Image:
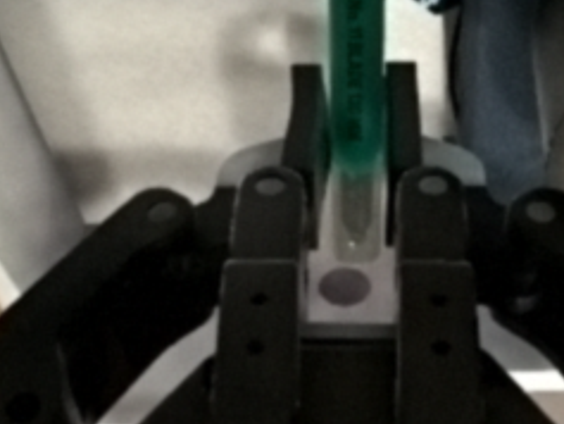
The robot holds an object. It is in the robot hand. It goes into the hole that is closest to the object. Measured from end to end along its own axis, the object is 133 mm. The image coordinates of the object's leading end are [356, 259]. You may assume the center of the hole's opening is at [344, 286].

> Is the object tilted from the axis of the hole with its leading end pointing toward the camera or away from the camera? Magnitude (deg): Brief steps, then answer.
Leading end at [356, 259]
50 mm back along its center line: [357, 140]
If it were straight, that would be at [356, 137]
The difference has a component of 3.2 px toward the camera
At about 3.16 px/mm, that's 3.2 / 3.16 = 1.0 mm
Its rear end leans asin(1.0 / 50) = 1° that way, so its leading end points away from the camera
Final answer: away, 1 degree
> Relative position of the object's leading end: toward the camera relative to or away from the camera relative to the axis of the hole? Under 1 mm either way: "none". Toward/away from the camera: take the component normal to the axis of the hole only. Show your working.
Leading end at [356, 259], hole at [344, 286]
Gap along the axis ≈ 18.9 mm
Pushed straight in, it lands at [356, 296]
Its miss has a component of 9.7 px toward the camera
Scale that way ≈ 2.83 px/mm
Offset = 9.7 / 2.83 = 3.4 mm
Final answer: toward
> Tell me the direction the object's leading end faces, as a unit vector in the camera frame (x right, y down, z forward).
[0.00, 0.55, 0.84]
